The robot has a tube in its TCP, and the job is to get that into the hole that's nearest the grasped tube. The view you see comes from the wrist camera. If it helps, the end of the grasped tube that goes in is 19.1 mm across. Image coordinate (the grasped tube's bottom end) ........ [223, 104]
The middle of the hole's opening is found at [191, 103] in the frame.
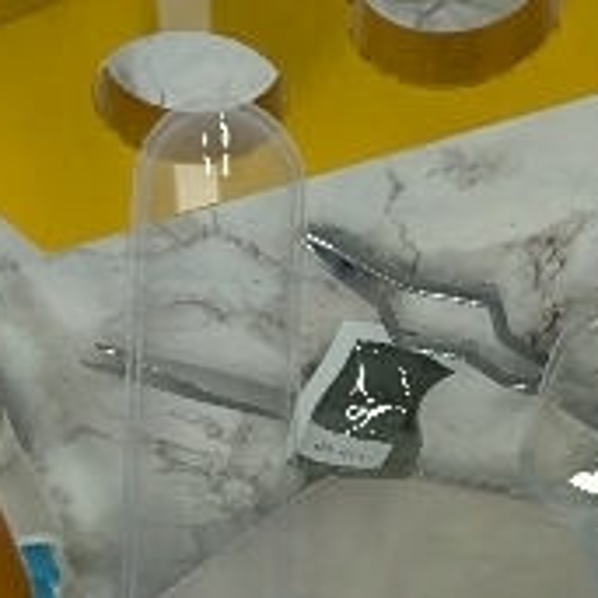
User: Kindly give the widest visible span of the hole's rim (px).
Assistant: 190 px
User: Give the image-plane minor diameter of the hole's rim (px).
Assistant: 128 px
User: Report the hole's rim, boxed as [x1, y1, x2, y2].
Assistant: [95, 33, 284, 161]
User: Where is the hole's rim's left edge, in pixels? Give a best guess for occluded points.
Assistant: [94, 98]
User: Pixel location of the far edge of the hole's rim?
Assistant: [191, 162]
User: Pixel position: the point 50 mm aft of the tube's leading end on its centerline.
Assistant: [208, 554]
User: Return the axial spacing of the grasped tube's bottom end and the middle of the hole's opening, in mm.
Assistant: 3 mm
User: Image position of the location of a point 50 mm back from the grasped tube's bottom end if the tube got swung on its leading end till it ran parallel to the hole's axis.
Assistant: [219, 532]
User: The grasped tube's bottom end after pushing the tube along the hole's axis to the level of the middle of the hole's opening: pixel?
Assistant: [223, 76]
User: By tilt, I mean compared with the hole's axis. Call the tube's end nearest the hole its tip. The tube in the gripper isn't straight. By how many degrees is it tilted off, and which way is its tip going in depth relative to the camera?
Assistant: 13.2°, tip toward the camera
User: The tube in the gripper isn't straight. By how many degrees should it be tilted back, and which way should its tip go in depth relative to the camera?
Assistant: 13.2°, tip away from the camera
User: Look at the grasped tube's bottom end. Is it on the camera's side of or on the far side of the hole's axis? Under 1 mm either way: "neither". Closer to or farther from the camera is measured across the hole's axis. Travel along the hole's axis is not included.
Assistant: Camera's side
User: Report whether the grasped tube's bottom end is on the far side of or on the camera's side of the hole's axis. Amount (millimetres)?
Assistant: Camera's side, 5 mm
